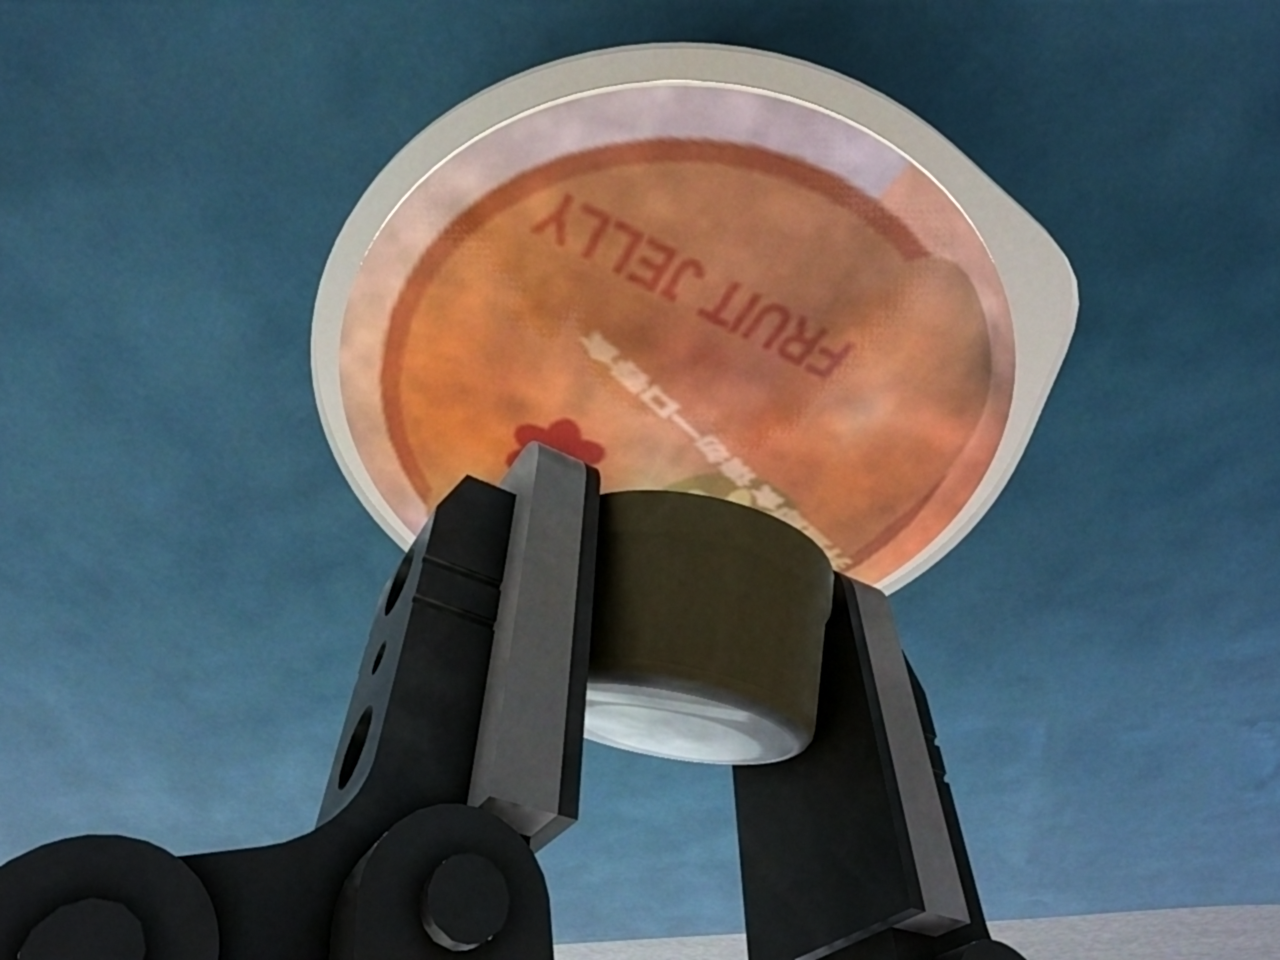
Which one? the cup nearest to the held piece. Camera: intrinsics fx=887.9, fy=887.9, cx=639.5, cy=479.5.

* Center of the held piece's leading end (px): [687, 560]
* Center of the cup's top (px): [685, 422]
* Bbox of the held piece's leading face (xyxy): [547, 488, 833, 616]
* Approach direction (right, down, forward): [0.03, -0.66, 0.75]
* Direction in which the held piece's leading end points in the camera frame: [0.17, -0.86, 0.48]
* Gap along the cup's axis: 24.6 mm
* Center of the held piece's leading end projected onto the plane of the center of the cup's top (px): [685, 421]
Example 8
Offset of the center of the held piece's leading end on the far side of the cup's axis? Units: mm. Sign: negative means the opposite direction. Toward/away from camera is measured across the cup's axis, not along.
-0.3
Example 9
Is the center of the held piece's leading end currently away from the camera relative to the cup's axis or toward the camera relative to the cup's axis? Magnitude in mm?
Toward, 0.3 mm
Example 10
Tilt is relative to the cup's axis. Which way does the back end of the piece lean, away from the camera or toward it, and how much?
Away from the camera, 19 degrees.
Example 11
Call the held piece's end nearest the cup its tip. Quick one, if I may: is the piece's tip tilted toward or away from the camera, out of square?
Toward
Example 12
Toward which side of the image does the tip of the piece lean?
Right
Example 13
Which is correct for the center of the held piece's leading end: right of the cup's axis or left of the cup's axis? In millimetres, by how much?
Right, 0.1 mm
